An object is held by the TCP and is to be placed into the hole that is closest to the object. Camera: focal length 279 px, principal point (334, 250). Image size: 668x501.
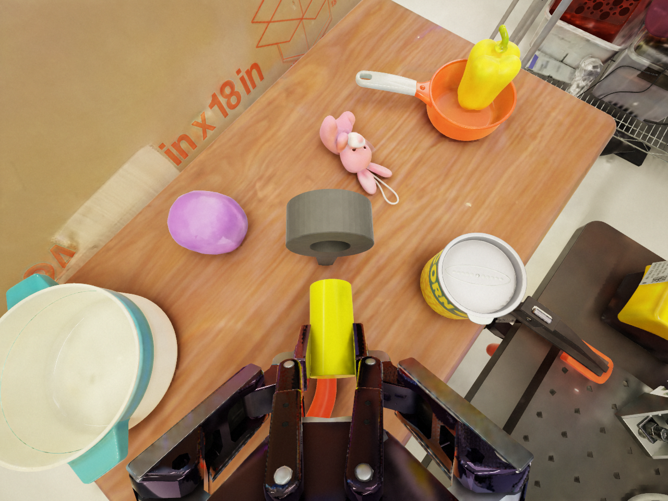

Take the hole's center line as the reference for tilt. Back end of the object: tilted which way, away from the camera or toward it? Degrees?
Toward the camera, 13°

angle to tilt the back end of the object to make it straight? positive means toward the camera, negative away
-13°

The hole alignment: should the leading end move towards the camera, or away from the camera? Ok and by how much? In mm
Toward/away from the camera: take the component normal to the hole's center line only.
Hard to tell from this view: probably between 1.0 mm towards and 11.0 mm away. A closer look or another angle would help.
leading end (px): (330, 286)
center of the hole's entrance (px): (330, 246)
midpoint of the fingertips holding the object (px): (332, 336)
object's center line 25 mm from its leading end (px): (331, 321)
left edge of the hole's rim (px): (309, 247)
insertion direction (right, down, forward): [-0.03, -0.96, 0.27]
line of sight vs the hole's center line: 74 degrees
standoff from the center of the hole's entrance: 30.5 mm
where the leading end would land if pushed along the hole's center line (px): (329, 246)
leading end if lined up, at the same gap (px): (331, 286)
